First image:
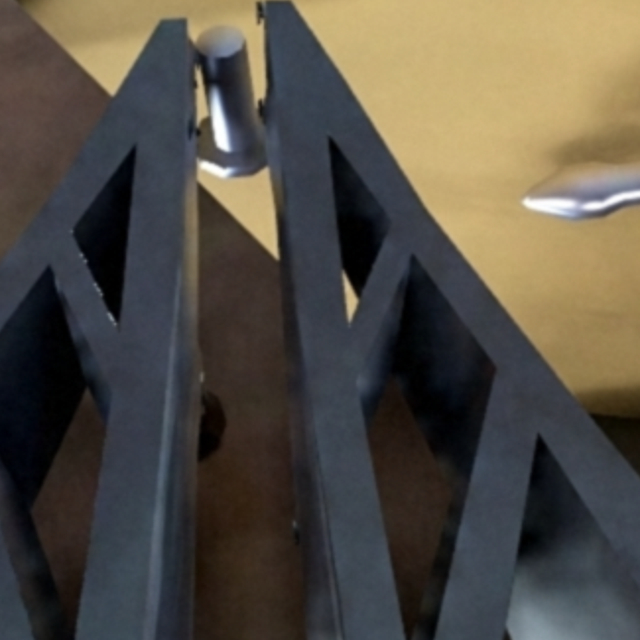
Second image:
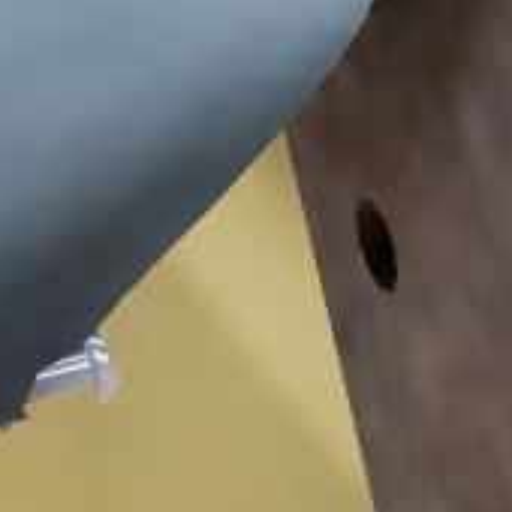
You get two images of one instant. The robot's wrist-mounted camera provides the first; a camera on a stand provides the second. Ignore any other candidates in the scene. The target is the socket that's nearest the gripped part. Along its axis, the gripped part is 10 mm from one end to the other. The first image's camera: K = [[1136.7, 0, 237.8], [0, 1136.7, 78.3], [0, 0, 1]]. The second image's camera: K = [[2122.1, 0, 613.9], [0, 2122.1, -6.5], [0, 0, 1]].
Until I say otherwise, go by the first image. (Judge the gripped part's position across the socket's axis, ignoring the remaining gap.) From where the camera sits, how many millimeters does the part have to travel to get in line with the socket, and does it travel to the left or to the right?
7.6 mm, to the left
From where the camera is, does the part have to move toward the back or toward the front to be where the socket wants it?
front
